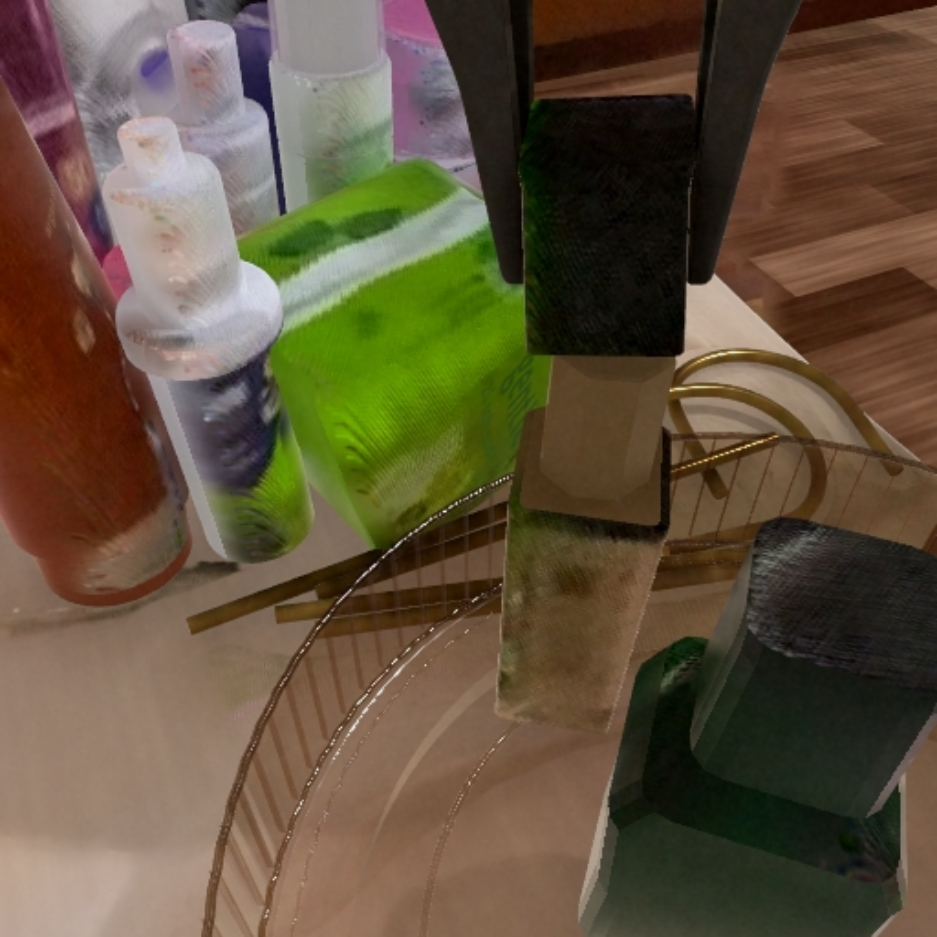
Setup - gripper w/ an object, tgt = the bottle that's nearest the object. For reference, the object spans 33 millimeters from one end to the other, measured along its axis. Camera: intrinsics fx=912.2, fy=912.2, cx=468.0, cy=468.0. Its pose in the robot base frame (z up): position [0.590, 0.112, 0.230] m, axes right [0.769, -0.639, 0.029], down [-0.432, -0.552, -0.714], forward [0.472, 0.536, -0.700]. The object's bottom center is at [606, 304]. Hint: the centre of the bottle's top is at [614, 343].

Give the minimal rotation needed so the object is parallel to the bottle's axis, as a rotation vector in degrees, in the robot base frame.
[5, 6, 0]

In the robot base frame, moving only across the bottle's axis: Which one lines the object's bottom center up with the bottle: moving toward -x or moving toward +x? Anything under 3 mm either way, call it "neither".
-x

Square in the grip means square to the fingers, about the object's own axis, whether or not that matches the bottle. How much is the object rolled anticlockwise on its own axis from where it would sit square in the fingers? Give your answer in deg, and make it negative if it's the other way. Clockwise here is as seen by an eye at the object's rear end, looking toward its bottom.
0

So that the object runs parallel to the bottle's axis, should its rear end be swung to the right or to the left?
right

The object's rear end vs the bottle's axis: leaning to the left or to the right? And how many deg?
7 deg left

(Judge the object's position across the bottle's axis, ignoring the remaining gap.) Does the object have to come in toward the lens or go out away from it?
in

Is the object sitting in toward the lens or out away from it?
out

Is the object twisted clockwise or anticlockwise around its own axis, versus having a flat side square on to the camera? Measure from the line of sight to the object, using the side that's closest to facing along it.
clockwise

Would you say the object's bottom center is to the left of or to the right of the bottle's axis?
left

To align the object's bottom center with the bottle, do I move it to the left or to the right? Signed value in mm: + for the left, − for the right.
-3
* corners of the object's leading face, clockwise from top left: [540, 259], [681, 258], [684, 357], [524, 355]
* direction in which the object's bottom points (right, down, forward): [0.10, 0.71, 0.70]
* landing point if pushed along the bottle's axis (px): [604, 320]
